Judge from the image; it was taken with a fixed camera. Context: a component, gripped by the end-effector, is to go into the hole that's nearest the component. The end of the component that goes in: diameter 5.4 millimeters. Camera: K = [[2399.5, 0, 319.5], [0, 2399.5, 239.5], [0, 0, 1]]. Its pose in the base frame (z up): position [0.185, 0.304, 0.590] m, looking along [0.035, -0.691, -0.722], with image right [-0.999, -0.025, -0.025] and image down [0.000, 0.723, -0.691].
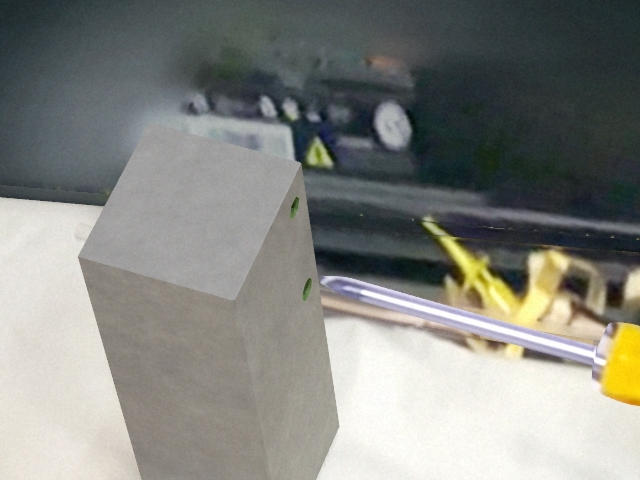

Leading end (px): [322, 279]
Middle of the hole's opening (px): [307, 289]
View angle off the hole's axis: 74.1 degrees
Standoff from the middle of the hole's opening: 4.1 mm
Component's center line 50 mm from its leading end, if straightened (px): [491, 326]
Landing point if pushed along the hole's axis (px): [308, 275]
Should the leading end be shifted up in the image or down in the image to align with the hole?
Down
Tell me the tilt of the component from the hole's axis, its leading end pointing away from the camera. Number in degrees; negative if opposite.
0.1
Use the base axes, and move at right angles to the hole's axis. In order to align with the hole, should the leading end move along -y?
No
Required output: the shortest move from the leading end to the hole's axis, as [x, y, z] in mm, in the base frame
[0.4, 1.2, -4.3]
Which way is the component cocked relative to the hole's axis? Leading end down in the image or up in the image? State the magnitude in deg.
Up, 0.5 degrees
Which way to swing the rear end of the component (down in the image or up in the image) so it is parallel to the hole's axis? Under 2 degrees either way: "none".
none
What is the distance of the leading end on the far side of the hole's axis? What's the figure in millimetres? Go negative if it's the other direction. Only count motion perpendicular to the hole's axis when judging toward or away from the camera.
-2.5
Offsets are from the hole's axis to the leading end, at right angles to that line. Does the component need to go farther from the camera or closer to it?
Farther from the camera, by 2.5 mm.
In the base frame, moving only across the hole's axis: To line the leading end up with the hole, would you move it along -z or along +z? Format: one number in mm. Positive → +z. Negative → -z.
-4.3
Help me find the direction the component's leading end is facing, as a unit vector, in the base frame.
[0.93, -0.36, 0.00]
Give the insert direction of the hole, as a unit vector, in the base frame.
[0.94, -0.35, 0.00]
